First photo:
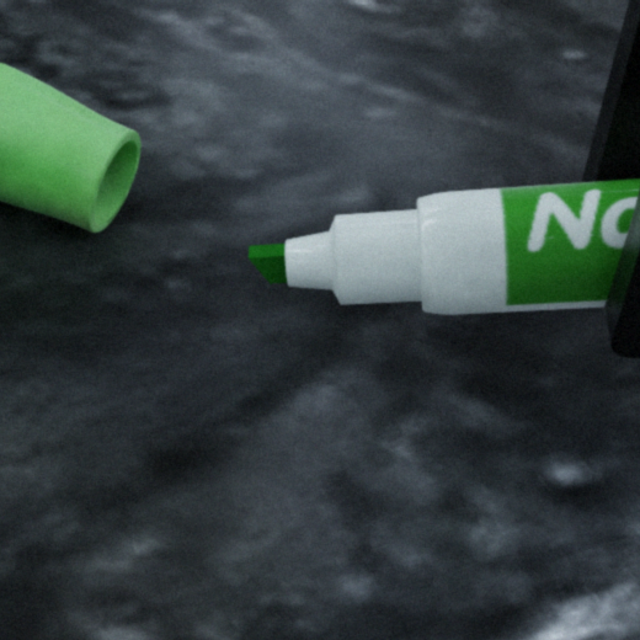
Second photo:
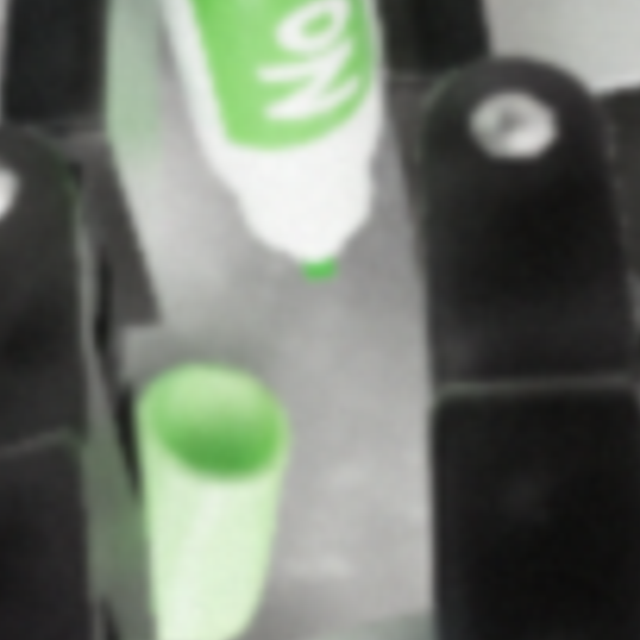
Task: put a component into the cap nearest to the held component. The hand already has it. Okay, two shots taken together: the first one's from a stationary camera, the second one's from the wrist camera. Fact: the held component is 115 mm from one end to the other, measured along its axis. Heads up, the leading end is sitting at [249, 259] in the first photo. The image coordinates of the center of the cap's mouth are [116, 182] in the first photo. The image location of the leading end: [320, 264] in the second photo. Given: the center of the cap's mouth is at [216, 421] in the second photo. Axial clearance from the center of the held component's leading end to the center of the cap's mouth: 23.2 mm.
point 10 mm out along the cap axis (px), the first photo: [178, 209]
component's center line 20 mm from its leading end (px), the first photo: [396, 251]
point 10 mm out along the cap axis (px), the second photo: [237, 349]
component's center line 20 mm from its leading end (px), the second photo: [297, 157]
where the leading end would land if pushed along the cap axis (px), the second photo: [267, 435]
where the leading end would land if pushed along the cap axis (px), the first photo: [99, 195]
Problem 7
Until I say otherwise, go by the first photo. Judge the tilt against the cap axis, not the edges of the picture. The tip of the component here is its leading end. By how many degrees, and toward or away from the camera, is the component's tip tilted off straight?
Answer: 5 degrees, toward the camera.
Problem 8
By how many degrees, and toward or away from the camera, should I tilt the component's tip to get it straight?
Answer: 5 degrees, away from the camera.
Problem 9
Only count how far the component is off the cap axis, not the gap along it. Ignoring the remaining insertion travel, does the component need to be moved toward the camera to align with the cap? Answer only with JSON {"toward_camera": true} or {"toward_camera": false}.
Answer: {"toward_camera": false}
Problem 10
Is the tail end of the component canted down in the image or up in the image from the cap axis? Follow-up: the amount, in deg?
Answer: 27 deg up
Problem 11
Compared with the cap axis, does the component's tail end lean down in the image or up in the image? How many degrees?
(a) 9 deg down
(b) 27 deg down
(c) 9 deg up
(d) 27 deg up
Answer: d
